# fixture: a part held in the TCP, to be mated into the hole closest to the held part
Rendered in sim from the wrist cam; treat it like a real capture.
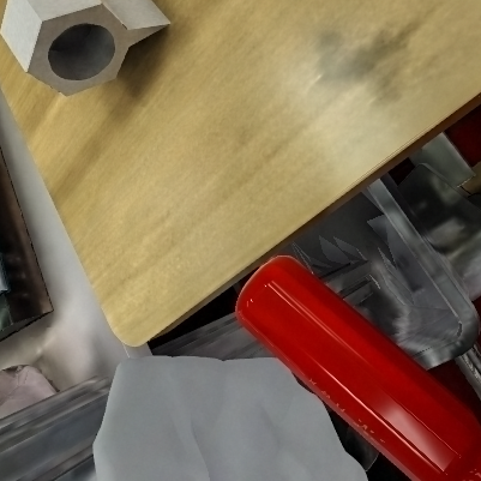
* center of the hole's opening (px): (83, 53)
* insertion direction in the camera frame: [-0.60, -0.73, 0.33]
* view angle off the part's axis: 81.3°
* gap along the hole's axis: 124.5 mm
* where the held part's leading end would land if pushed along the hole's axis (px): (87, 52)
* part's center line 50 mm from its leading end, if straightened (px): (346, 405)
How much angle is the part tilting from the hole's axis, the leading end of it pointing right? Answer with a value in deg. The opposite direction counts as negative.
-11.9
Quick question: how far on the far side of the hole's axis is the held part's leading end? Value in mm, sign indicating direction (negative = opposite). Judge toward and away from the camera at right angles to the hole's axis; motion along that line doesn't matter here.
0.8
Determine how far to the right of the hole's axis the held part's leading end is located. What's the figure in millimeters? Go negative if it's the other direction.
1.6
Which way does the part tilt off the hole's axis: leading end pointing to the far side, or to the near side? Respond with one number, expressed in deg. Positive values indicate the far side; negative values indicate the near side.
-2.5
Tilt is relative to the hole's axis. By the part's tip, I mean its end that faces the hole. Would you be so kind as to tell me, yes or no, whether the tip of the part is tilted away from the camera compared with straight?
No
